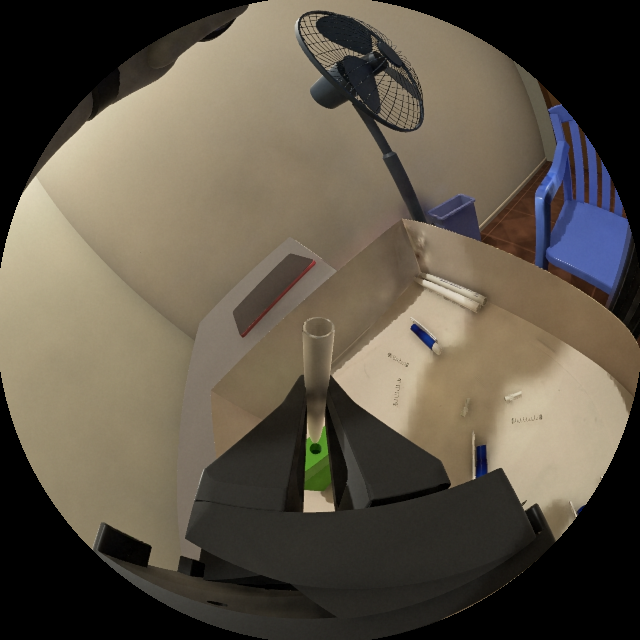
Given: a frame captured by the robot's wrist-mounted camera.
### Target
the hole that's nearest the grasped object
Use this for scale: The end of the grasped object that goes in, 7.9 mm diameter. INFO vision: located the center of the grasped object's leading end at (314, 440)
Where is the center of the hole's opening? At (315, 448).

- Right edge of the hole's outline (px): (321, 448)
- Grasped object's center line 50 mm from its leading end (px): (315, 408)
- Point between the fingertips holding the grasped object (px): (315, 383)
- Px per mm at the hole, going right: 1.3
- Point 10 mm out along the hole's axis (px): (315, 444)
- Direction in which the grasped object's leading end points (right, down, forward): [-0.03, 0.76, 0.64]
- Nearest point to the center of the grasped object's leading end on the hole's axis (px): (315, 438)
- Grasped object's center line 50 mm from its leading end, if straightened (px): (314, 404)
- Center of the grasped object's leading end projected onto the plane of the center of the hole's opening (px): (315, 450)

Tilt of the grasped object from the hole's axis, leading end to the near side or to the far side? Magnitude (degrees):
Far side, 3°

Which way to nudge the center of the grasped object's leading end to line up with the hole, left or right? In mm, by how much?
0 mm

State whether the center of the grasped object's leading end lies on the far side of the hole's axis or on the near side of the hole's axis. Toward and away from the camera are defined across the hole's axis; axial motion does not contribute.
Near side

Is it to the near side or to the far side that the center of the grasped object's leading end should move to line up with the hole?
Far side

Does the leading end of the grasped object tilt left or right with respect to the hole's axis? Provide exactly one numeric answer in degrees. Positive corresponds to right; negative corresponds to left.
-1
